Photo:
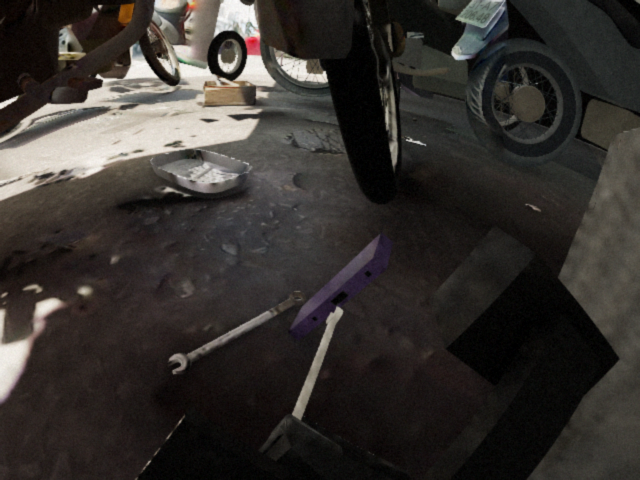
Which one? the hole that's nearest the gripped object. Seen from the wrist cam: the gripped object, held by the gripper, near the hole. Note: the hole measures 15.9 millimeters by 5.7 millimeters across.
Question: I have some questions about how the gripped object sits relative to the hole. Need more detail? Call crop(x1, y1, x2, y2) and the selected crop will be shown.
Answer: crop(310, 260, 420, 370)
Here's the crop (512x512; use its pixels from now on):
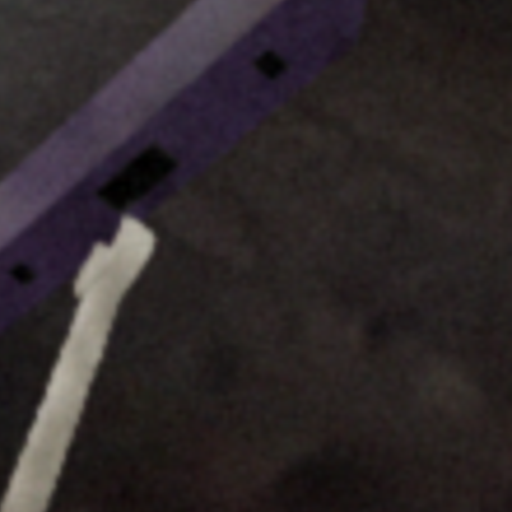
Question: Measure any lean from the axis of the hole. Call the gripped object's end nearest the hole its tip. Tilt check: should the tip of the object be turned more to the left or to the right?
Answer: right
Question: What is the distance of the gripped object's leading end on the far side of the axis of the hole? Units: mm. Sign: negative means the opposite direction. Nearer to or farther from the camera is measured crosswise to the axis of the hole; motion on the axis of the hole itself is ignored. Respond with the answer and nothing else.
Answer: 3.5
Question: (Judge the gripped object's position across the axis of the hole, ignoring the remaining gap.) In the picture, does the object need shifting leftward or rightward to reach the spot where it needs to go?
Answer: It needs shifting leftward.
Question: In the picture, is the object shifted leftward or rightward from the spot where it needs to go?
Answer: It's shifted rightward.
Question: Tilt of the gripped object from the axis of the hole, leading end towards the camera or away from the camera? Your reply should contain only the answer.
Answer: Away
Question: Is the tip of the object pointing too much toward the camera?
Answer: No
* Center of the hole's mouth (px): (136, 179)
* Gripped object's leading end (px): (123, 236)
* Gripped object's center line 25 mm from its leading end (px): (89, 330)
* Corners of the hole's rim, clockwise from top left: (96, 192), (152, 144), (178, 165), (121, 212)
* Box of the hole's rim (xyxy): [96, 144, 178, 212]
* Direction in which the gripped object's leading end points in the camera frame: [0.25, -0.38, 0.89]
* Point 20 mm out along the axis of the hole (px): (103, 256)
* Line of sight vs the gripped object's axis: 37 deg
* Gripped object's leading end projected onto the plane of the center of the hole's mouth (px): (140, 197)
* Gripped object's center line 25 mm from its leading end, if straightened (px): (79, 341)
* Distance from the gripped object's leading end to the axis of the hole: 3.9 mm
